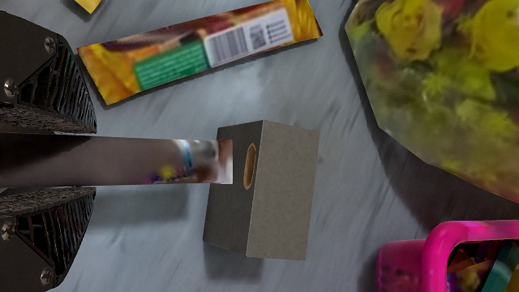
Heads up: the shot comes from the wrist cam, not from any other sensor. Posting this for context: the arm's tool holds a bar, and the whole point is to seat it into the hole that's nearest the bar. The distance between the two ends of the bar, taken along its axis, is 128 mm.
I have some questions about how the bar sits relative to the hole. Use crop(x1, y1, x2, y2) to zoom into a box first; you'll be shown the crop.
crop(80, 12, 360, 292)
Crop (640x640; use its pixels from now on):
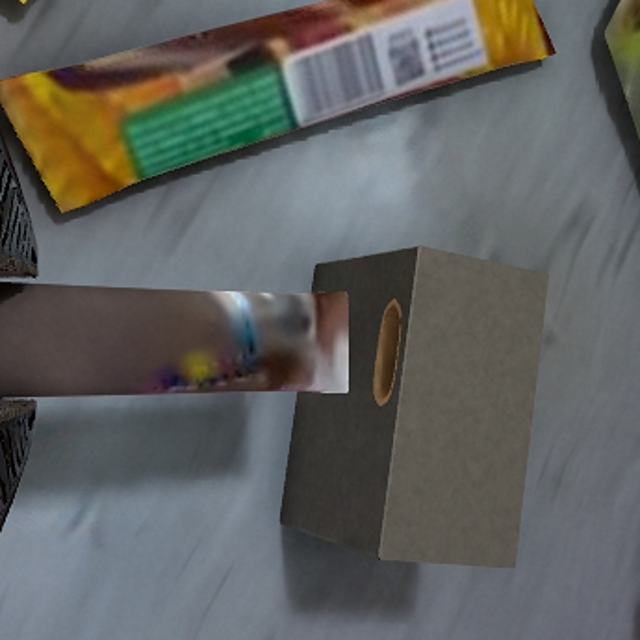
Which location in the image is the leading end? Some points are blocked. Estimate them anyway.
x=348, y=342
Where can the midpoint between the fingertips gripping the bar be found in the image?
x=13, y=338
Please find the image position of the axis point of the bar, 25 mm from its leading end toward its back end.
x=248, y=341
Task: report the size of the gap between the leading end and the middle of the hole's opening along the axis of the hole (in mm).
17.6
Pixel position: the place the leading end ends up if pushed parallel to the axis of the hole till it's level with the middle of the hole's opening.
x=417, y=353
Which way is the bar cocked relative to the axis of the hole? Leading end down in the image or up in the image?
Up
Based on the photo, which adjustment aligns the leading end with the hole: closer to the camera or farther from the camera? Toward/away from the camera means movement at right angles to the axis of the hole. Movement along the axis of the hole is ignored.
Farther
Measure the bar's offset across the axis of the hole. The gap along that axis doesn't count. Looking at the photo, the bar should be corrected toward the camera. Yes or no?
No
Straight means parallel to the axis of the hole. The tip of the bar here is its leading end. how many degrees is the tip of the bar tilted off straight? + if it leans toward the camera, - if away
-10°
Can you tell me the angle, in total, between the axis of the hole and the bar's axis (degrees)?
13
